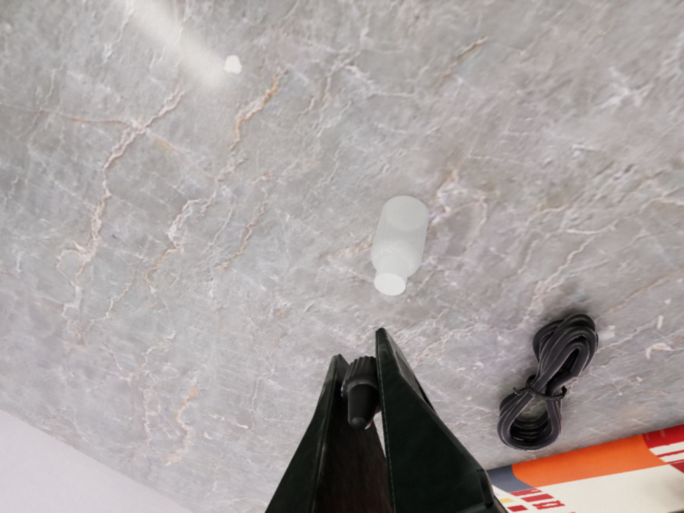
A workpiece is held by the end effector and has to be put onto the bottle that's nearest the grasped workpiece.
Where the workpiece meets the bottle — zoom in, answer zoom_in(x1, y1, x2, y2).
zoom_in(240, 230, 500, 490)
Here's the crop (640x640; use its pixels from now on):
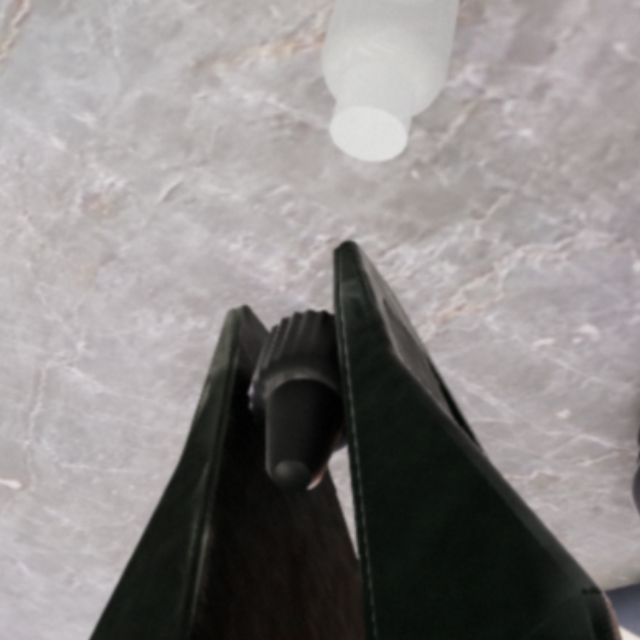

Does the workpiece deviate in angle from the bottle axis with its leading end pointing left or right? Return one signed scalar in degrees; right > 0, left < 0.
0

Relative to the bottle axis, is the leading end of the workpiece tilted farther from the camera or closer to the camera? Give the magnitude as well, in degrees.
25° farther

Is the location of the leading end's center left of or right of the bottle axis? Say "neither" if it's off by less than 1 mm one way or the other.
neither

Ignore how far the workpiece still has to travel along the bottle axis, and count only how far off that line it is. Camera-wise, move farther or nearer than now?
Nearer

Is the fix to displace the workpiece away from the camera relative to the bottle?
No
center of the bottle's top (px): [368, 134]
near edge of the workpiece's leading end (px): [328, 310]
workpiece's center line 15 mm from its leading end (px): [303, 424]
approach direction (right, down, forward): [0.22, -0.67, 0.71]
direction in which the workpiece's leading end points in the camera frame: [0.17, -0.30, 0.94]
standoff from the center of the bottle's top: 35.0 mm
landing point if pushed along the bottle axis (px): [359, 169]
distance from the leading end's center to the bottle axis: 8.1 mm
